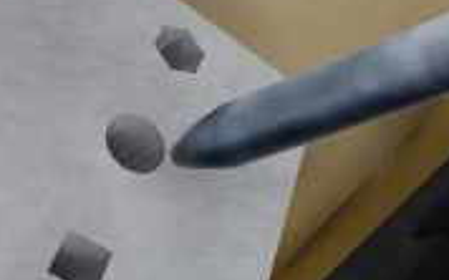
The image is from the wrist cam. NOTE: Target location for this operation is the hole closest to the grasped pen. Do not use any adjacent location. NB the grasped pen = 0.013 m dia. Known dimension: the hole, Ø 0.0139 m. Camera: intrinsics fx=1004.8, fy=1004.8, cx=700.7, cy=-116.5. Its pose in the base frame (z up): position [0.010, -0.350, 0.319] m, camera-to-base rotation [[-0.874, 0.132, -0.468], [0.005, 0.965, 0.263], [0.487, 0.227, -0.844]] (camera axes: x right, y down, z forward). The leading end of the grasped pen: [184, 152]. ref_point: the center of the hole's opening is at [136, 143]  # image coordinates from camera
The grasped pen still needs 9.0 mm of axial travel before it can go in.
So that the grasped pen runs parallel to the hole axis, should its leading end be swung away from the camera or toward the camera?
Toward
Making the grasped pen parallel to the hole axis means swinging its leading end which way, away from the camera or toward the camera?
Toward
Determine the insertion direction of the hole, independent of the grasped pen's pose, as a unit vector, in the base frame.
[0.69, 0.57, -0.46]
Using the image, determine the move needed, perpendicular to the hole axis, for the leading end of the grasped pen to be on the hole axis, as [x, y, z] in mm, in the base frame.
[2.6, -6.0, -3.5]
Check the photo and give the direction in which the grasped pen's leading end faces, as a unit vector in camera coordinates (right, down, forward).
[-0.81, 0.34, 0.48]
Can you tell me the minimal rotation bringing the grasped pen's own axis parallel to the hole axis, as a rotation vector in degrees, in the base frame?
[12, -15, -1]
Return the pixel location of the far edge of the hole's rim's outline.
[158, 129]
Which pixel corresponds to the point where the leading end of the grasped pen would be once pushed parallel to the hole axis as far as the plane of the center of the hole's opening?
[154, 172]
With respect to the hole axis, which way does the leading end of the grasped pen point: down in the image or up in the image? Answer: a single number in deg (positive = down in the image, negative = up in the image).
-7.7
